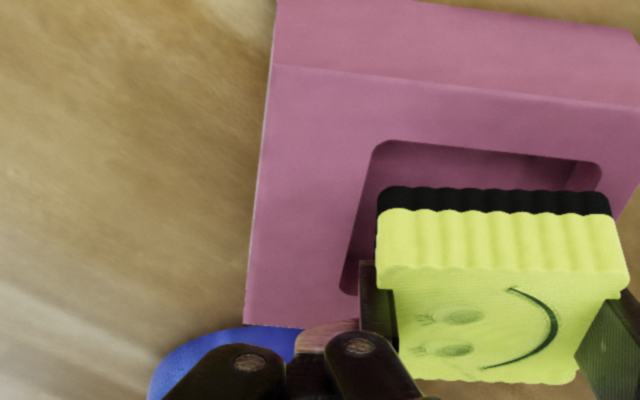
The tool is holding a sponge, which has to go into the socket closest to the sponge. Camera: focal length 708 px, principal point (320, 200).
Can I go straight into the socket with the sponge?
Not yet. Swing the sponge's tail end 5.0° right and 5.9° closer to the camera, pivoting on its leading end. Twist it 9.0° clockwise, as seen from its tail end. Move the sponge 3 mm left and 3 mm farther from the camera. Then guide it straight in.

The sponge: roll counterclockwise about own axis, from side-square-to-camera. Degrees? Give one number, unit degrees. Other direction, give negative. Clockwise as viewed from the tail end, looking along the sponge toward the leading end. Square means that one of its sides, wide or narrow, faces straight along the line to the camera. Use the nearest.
-12.3
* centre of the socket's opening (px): (460, 234)
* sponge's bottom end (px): (476, 255)
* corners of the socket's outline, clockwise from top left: (375, 137), (609, 163), (527, 311), (336, 294)
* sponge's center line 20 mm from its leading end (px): (485, 327)
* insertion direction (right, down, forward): [-0.01, -0.68, 0.73]
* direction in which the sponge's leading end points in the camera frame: [0.05, -0.76, 0.64]
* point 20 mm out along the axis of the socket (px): (473, 295)
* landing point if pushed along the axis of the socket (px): (470, 225)
